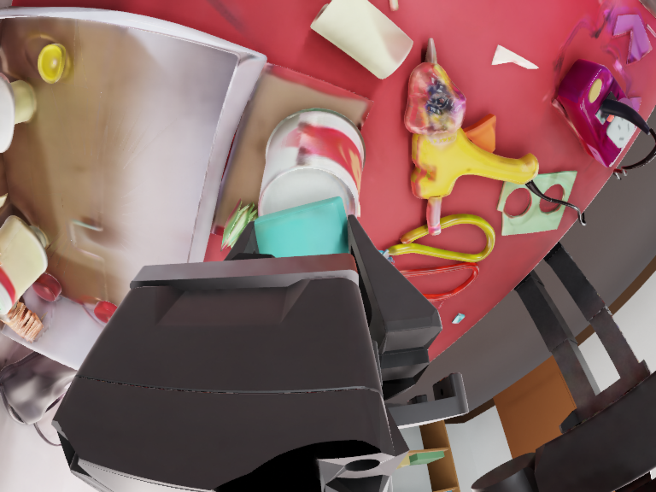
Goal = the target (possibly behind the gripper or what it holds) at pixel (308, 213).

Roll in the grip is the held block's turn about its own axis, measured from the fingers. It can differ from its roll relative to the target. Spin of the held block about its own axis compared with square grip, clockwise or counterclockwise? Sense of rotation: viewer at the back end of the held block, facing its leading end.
Counterclockwise
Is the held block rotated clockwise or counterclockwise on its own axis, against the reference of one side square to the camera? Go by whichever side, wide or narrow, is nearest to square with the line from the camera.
Counterclockwise
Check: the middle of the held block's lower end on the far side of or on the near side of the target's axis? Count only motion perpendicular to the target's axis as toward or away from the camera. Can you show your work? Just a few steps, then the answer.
Leading end at [307, 238], target at [308, 213]
Gap along the axis ≈ 2.8 mm
Pushed straight in, it lands at [307, 235]
Its miss has a component of 22.0 px to the far side
Scale that way ≈ 1.52 px/mm
Offset = 22.0 / 1.52 = 14.5 mm
Final answer: Far side
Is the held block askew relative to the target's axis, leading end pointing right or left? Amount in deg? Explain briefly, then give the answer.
Leading end at [307, 238]
10 mm back along its center line: [307, 248]
If it were straight, that would be at [308, 250]
The difference has a component of 0.3 px left
At about 1.93 px/mm, that's 0.3 / 1.93 = 0.2 mm
Its back end leans asin(0.2 / 10) = 1° that way, so its leading end points right
Final answer: Right, 1 degree
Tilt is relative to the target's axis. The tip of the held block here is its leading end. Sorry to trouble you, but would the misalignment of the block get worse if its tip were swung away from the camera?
Yes
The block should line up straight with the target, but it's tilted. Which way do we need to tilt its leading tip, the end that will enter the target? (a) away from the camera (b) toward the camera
b
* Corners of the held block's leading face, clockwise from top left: [255, 216], [341, 194], [356, 258], [279, 275]
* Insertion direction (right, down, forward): [-0.06, -0.63, 0.77]
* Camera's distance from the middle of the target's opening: 16.2 cm
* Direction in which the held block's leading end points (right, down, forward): [-0.05, -0.53, 0.85]
